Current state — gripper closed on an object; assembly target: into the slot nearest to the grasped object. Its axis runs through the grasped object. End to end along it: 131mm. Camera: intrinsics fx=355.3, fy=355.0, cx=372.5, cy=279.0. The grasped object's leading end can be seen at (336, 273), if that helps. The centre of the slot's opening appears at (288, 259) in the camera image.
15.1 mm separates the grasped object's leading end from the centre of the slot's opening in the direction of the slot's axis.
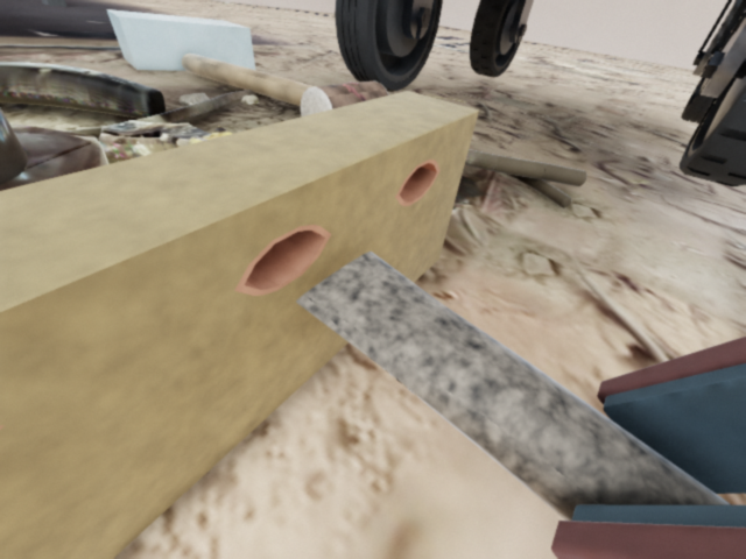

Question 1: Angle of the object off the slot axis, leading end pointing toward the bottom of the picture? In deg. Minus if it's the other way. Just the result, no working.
-7

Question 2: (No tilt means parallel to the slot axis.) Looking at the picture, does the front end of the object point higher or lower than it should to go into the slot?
higher

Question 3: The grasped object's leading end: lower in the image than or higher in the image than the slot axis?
Higher

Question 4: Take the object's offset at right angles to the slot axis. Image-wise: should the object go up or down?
Down

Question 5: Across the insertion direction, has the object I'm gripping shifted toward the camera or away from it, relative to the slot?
It has shifted toward the camera.

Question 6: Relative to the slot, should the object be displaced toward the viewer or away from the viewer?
Away from the viewer

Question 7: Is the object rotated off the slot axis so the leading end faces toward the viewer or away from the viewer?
Toward

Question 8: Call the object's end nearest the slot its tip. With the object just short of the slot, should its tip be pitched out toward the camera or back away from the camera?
Back away from the camera

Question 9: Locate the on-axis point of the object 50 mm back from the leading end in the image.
(546, 435)

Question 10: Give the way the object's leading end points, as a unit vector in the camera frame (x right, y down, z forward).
[-0.76, -0.57, 0.32]

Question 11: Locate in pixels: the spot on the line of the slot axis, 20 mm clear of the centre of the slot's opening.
(352, 297)

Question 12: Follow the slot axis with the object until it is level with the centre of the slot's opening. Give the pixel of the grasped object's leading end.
(288, 245)

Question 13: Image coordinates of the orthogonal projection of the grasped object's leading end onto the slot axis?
(335, 287)
